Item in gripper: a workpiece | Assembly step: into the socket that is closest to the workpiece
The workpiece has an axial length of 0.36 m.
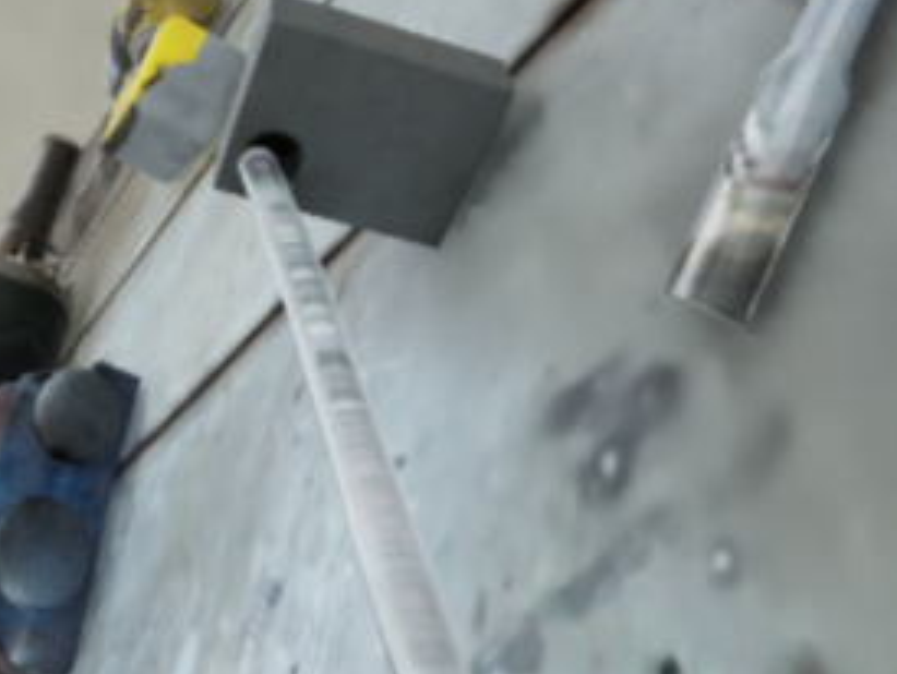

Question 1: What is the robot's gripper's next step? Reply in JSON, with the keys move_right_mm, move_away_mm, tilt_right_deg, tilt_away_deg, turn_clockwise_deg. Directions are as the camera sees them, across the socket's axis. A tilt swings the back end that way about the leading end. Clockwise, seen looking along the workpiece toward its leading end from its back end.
{"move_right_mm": 3.7, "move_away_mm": -0.9, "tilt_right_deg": -9, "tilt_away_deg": 3, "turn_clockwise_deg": 0}
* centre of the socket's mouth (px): (272, 158)
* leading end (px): (257, 163)
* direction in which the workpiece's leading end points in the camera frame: [-0.19, -0.47, 0.86]
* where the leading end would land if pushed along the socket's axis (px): (257, 161)
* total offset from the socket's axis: 0.38 cm
